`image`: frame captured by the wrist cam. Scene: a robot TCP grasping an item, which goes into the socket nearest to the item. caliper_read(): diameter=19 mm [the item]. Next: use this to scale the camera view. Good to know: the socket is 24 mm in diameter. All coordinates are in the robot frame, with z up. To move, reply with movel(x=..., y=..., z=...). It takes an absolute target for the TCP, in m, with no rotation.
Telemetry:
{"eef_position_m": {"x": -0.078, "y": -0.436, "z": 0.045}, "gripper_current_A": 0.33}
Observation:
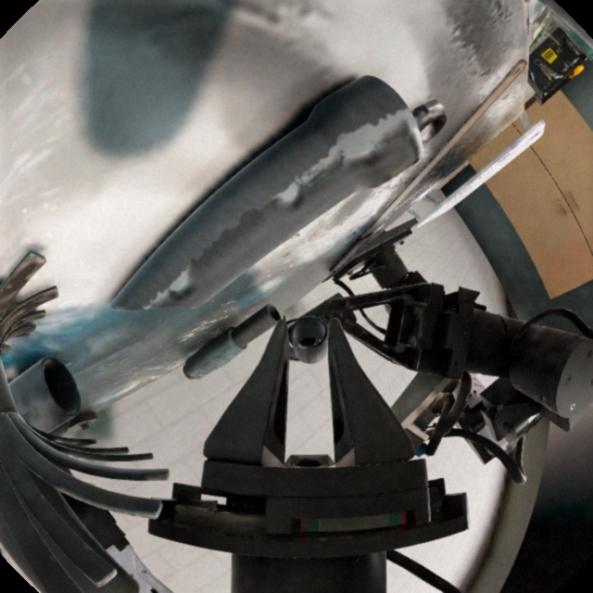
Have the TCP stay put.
movel(x=-0.078, y=-0.436, z=0.045)
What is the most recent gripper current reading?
0.33 A
